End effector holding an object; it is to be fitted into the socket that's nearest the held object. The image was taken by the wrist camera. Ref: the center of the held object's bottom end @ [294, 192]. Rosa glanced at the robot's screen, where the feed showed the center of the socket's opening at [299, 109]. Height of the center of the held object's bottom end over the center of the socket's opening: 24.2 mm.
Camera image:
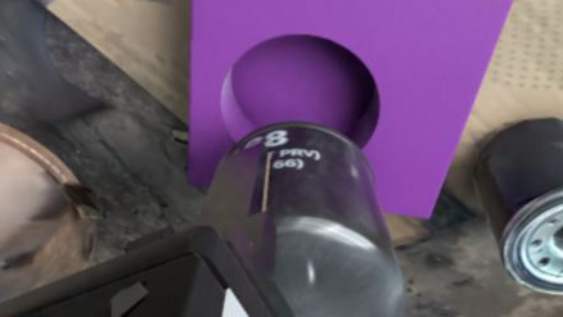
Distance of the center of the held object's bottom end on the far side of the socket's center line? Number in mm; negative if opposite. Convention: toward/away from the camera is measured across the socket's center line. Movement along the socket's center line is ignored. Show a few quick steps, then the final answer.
Leading end at [294, 192], socket at [299, 109]
Gap along the axis ≈ 24.2 mm
Pushed straight in, it lands at [298, 159]
Its miss has a component of 49.3 px farther from the camera
Scale that way ≈ 1.86 px/mm
Offset = 49.3 / 1.86 = 26.5 mm
So: 26.5
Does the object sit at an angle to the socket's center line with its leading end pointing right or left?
left
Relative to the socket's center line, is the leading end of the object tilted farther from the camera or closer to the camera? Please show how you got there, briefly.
If it were straight, the object would be seen about 39° from end-on
It's seen about 31° from end-on
Its tail end leans 39 - 31 = 8° closer to the camera, so its leading end points farther from the camera
So: farther
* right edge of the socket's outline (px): [378, 118]
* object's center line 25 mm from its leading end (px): [295, 227]
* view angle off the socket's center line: 30°
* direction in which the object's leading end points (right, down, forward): [-0.01, -0.41, 0.91]
